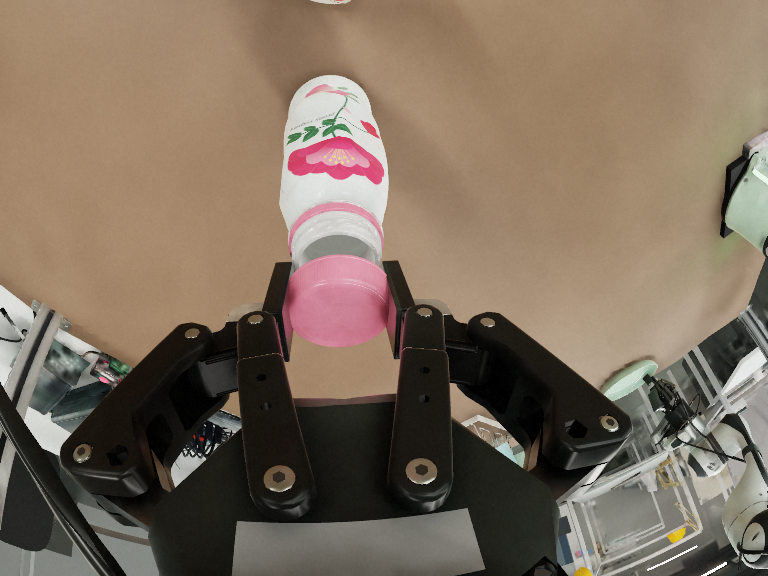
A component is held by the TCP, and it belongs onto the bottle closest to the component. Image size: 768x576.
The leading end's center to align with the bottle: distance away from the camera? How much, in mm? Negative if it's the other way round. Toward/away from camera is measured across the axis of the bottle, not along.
-5.0
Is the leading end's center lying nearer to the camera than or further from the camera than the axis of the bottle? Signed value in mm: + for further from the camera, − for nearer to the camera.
5.0
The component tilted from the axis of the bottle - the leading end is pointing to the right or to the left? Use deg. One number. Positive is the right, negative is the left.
1
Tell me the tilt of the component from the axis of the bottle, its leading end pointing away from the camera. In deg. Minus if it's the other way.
0
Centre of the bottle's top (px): (337, 265)
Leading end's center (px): (338, 294)
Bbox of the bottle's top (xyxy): [294, 230, 380, 295]
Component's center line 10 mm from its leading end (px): (339, 314)
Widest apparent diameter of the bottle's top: 86 px
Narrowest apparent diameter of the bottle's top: 64 px
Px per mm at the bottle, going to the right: 2.5
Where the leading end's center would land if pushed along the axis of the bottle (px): (337, 274)
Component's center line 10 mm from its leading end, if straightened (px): (340, 314)
